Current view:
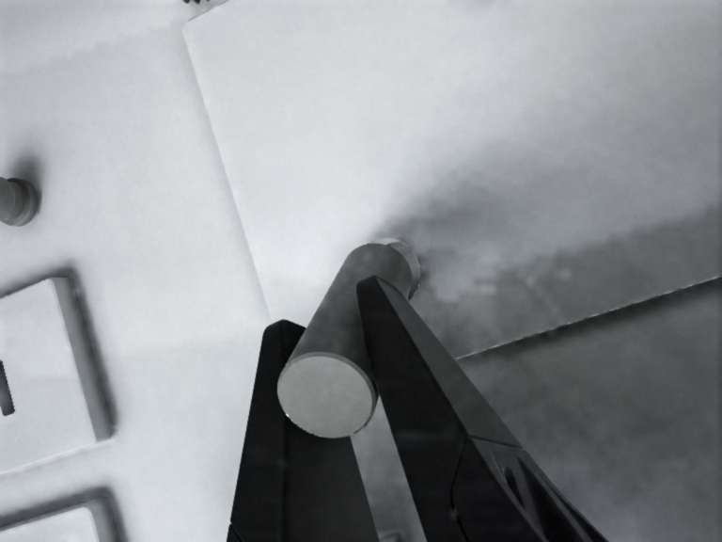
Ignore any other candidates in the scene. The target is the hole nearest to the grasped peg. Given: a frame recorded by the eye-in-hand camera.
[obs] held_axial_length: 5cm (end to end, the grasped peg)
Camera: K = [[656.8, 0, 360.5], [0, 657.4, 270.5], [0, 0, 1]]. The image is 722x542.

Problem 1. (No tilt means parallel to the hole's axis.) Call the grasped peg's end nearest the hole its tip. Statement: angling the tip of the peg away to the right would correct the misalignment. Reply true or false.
true
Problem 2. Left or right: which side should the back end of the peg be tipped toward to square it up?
Left
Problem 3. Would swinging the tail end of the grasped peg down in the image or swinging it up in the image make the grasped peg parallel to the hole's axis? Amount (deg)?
up, 24°
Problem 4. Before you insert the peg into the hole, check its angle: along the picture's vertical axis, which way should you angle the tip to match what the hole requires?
Down
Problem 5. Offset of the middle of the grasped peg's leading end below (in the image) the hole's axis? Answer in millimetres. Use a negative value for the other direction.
0.6
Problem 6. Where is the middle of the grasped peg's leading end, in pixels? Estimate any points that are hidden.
(376, 275)
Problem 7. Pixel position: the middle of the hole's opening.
(385, 273)
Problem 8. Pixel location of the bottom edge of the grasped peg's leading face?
(379, 307)
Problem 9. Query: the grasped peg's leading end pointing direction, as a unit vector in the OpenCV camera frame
[0.19, -0.38, 0.90]
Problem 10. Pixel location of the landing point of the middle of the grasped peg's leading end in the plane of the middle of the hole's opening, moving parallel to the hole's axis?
(384, 276)
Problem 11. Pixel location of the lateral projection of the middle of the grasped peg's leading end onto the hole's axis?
(377, 273)
